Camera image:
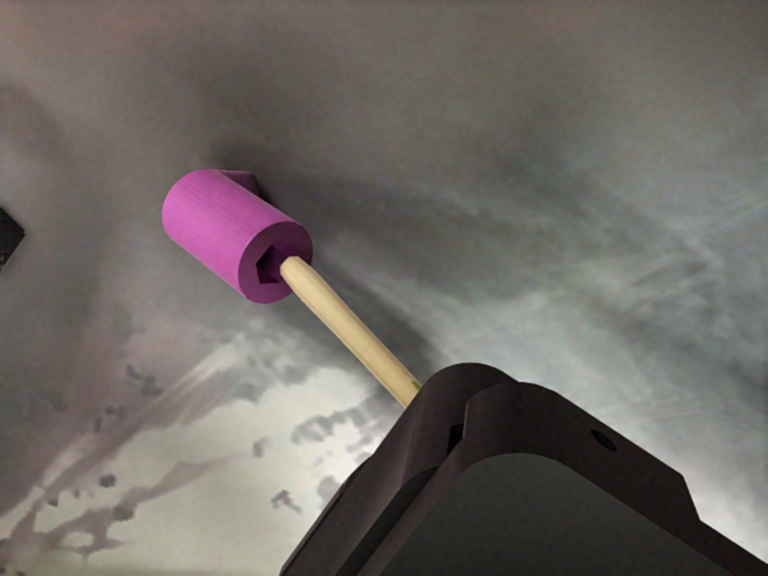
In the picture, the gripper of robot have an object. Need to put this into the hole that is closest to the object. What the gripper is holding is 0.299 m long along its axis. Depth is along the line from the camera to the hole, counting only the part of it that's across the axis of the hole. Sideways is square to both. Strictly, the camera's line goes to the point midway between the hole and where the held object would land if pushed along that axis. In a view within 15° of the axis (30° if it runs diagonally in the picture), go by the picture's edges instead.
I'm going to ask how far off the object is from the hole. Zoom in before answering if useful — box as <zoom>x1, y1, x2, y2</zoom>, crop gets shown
<zoom>250, 200, 400, 350</zoom>
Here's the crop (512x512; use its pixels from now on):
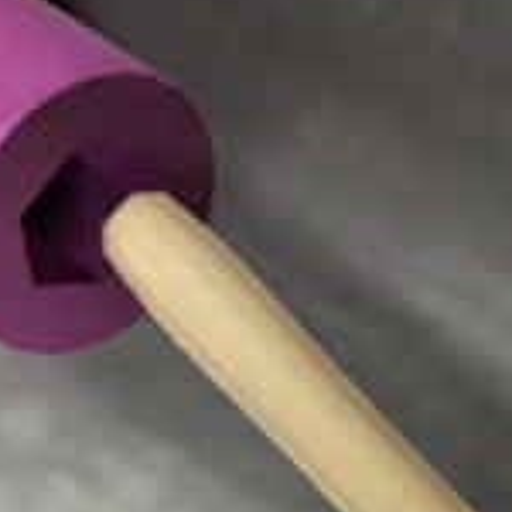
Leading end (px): (124, 212)
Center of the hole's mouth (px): (90, 215)
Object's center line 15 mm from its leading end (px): (248, 343)
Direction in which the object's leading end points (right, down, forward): [-0.62, -0.61, 0.50]
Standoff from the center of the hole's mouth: 1.5 mm
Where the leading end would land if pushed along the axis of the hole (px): (111, 203)
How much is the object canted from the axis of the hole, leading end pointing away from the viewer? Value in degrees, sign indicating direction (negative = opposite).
-10
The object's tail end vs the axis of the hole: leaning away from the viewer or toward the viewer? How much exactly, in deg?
10° away
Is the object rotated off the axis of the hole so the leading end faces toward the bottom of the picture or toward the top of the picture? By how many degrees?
9° up
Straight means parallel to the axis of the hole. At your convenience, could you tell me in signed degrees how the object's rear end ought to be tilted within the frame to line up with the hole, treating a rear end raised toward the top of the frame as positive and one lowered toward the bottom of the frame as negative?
+9°
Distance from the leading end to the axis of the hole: 1.9 mm
